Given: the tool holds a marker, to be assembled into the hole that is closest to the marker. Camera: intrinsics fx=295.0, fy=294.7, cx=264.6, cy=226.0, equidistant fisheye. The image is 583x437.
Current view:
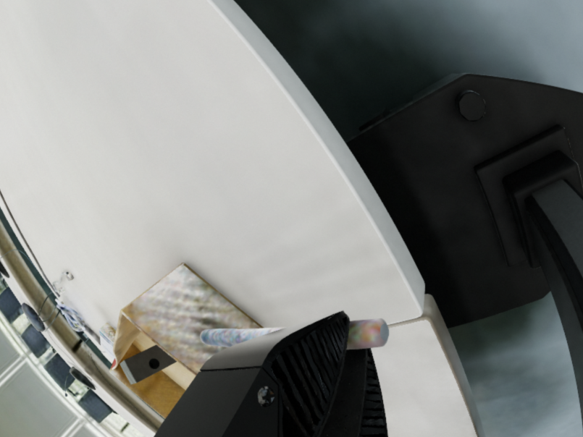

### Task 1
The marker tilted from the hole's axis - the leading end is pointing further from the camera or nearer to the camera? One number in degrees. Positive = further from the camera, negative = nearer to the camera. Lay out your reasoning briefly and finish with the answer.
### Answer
Leading end at (205, 336)
50 mm back along its center line: (240, 338)
If it were straight, that would be at (238, 319)
The difference has a component of 6.6 px nearer to the camera
At about 1.42 px/mm, that's 6.6 / 1.42 = 4.6 mm
Its back end leans asin(4.6 / 50) = 5° that way, so its leading end points further from the camera
Answer: 5

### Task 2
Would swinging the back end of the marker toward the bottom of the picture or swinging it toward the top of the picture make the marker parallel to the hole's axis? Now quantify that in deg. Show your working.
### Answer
Leading end at (205, 336)
50 mm back along its center line: (240, 338)
If it were straight, that would be at (238, 319)
The difference has a component of 17.4 px toward the bottom of the picture
At about 1.68 px/mm, that's 17.4 / 1.68 = 10.4 mm
Its back end leans asin(10.4 / 50) = 12° that way, so its leading end points toward the top of the picture
Answer: up, 12°
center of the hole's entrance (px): (154, 363)
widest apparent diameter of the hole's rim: 11 px
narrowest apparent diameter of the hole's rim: 10 px
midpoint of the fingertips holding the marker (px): (346, 326)
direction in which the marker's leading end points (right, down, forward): [-0.57, 0.30, 0.76]
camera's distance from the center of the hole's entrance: 36.4 cm
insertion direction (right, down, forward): [-0.55, 0.51, 0.67]

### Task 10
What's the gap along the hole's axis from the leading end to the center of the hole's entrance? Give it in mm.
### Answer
Unclear when looking along the axis: probably 136 to 173 mm. A side view would help.
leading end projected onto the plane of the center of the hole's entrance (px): (156, 362)
